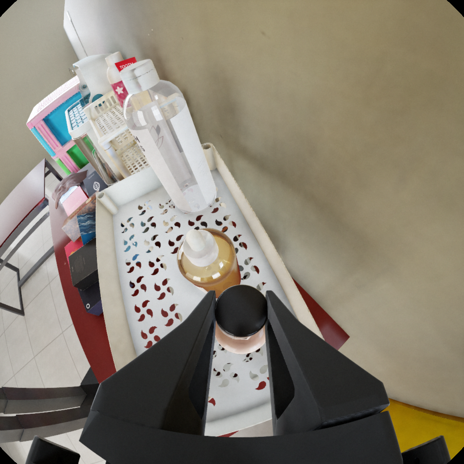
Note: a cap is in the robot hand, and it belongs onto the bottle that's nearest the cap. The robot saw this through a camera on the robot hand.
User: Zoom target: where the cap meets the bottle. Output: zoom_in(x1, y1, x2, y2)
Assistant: zoom_in(180, 300, 280, 400)
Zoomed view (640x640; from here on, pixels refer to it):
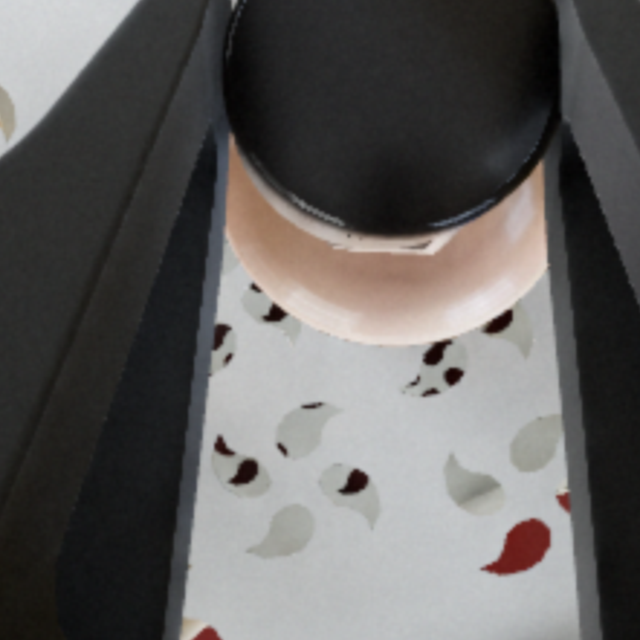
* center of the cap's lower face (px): [380, 102]
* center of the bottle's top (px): [381, 142]
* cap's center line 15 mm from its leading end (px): [382, 77]
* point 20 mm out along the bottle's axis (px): [358, 120]
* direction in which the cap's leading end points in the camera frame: [0.02, 0.49, 0.87]

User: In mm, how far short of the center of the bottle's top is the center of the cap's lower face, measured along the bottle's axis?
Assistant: Unclear from nearly end-on: probably 3 to 17 mm. A look from the side would settle it.
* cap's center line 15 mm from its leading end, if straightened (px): [362, 80]
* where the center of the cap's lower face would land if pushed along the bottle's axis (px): [387, 110]

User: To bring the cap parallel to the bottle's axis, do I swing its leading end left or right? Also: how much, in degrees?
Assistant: right, 6°

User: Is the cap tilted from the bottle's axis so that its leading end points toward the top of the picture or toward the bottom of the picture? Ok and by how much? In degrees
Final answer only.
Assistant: down, 1°

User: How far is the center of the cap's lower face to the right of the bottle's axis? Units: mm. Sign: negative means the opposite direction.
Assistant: 0.6

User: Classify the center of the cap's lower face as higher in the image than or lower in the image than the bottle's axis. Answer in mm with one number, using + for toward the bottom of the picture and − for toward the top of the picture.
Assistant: -3.0

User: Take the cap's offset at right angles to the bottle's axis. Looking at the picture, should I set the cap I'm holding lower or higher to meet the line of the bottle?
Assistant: lower
